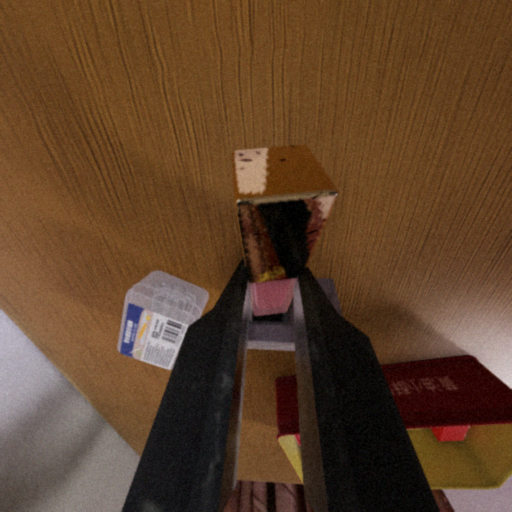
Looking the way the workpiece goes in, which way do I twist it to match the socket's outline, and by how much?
Clockwise, 9°
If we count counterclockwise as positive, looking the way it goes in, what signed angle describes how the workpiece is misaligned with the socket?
9°
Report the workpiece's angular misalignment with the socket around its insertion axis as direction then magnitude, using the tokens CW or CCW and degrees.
CCW 9
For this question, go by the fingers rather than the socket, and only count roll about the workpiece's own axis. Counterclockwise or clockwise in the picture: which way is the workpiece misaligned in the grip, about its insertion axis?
counterclockwise
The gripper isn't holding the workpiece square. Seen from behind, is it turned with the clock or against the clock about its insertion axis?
It's turned against the clock.
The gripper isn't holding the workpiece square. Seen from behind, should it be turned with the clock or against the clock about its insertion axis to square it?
It should be turned with the clock.
